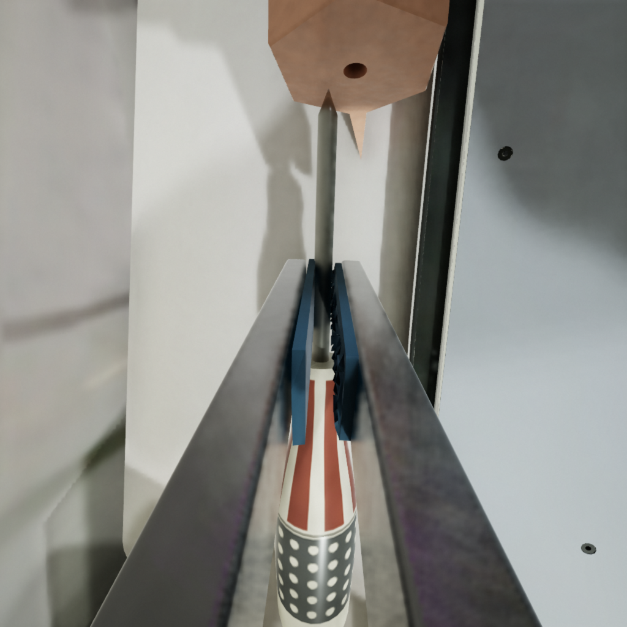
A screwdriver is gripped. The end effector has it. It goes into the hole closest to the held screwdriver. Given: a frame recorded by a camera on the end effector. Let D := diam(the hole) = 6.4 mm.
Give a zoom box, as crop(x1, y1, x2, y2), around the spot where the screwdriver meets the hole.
crop(230, 20, 440, 230)
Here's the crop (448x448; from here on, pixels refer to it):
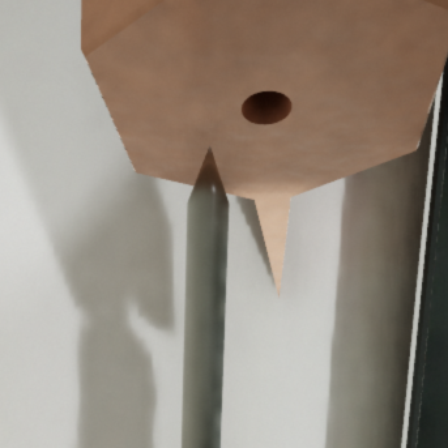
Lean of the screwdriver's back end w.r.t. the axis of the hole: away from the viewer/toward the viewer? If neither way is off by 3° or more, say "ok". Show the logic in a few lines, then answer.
If it were straight, the screwdriver would be seen about 61° from end-on
It's seen about 63° from end-on
Its back end leans 63 - 61 = 2° away from the viewer, so its leading end points toward the viewer
Answer: ok
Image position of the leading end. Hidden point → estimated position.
x=209, y=145
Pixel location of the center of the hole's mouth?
x=266, y=108
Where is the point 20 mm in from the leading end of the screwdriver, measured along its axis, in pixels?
x=204, y=310
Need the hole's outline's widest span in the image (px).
51
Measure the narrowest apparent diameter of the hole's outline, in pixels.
33
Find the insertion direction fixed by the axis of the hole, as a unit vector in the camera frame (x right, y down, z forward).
[0.03, -0.99, -0.15]
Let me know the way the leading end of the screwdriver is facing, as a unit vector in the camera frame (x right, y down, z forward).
[0.03, -0.98, -0.19]
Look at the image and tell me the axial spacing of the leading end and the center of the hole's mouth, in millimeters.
4.3
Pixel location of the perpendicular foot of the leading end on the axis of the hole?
x=264, y=145
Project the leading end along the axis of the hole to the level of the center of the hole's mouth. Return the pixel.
x=211, y=108
